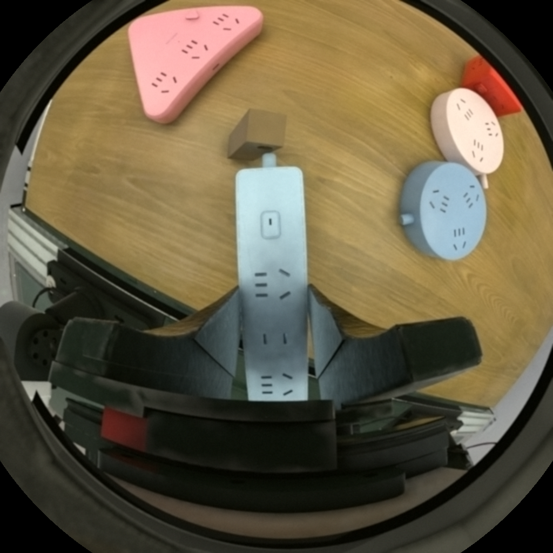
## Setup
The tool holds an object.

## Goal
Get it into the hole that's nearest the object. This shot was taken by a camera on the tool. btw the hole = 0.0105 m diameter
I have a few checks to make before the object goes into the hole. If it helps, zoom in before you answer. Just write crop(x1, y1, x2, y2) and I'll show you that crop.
crop(230, 110, 330, 210)
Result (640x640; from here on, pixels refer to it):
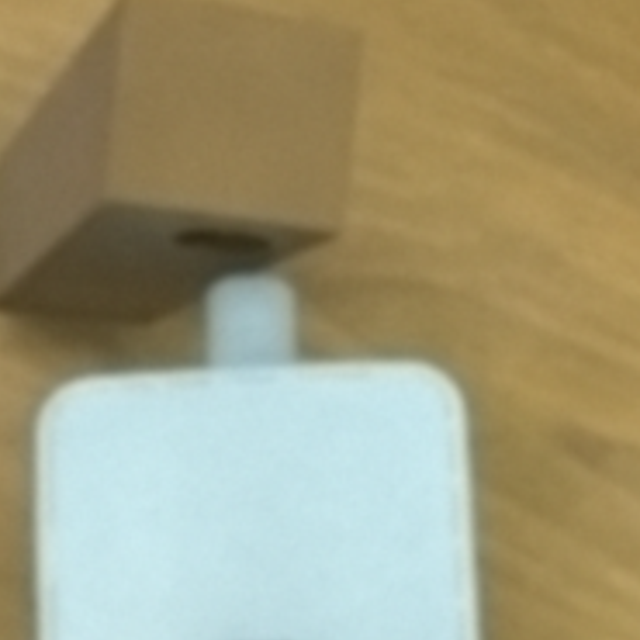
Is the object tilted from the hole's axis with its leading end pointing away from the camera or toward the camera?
Away
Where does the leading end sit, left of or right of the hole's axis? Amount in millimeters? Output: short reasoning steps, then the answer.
Leading end at [249, 290], hole at [221, 241]
Gap along the axis ≈ 3.6 mm
Pushed straight in, it lands at [252, 260]
Its miss has a component of 31.9 px right
Scale that way ≈ 9.43 px/mm
Offset = 31.9 / 9.43 = 3.4 mm
Final answer: Right, 3.4 mm
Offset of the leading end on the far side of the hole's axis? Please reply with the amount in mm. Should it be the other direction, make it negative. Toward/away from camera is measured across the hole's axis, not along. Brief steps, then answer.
Leading end at [249, 290], hole at [221, 241]
Gap along the axis ≈ 3.6 mm
Pushed straight in, it lands at [252, 260]
Its miss has a component of 16.9 px away from the camera
Scale that way ≈ 1.92 px/mm
Offset = 16.9 / 1.92 = 8.8 mm
Final answer: 8.8
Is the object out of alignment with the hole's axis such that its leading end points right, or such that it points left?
Left
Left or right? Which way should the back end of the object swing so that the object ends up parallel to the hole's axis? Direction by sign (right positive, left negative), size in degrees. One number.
-6
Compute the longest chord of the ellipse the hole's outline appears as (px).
102 px
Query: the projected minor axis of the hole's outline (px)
21 px
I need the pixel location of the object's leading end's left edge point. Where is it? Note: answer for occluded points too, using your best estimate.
[206, 291]
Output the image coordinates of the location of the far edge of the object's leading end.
[248, 308]
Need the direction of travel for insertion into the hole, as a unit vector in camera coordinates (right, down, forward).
[0.08, -0.94, -0.33]
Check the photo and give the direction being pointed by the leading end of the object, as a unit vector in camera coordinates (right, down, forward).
[-0.04, -1.00, -0.09]
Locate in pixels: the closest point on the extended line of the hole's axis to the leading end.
[218, 273]
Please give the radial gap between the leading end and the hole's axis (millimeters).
9.4 mm
